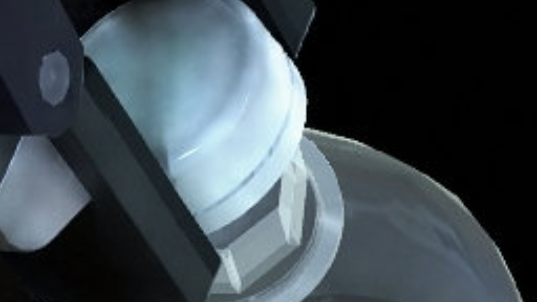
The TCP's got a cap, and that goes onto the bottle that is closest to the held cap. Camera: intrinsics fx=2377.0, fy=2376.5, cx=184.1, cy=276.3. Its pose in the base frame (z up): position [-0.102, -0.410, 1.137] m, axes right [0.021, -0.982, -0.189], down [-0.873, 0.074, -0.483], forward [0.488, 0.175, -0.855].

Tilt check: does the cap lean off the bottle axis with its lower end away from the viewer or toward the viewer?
Toward
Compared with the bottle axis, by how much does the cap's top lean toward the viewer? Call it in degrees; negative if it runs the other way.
-12.6
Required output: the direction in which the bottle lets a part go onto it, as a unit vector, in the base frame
[0.00, 0.00, -1.00]
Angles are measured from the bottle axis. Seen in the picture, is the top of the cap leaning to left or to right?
left
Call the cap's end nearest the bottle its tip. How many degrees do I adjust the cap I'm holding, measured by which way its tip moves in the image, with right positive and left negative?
-13.0°
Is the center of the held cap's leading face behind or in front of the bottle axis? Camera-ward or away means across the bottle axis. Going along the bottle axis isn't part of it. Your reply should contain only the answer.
Behind
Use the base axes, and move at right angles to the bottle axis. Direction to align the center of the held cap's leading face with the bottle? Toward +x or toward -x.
-x
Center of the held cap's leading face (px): (194, 142)
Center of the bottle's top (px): (198, 175)
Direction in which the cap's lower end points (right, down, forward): [0.45, 0.56, 0.70]
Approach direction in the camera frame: [0.19, 0.48, 0.86]
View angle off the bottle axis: 33.4°
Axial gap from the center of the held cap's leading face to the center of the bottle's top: 0.0052 m
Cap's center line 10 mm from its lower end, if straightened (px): (176, 92)
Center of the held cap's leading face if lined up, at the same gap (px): (190, 150)
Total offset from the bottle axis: 0.0011 m
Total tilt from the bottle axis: 18.0°
